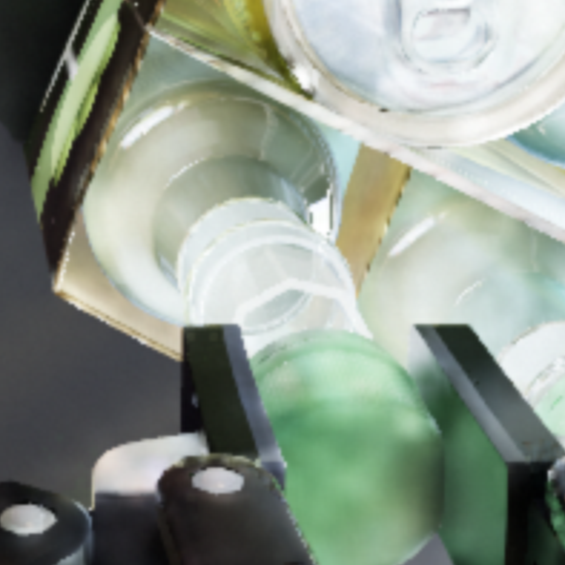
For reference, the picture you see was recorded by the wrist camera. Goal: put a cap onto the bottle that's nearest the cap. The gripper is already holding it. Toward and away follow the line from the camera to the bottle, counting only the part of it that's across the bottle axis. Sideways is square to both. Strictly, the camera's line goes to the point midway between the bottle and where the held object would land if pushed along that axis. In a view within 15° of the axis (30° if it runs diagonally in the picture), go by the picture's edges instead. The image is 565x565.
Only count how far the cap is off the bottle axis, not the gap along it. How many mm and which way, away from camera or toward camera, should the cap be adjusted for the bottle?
7.0 mm toward the camera.
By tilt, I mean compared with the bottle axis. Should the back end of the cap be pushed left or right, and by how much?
Right, 4°
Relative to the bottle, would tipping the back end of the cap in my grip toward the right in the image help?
Yes
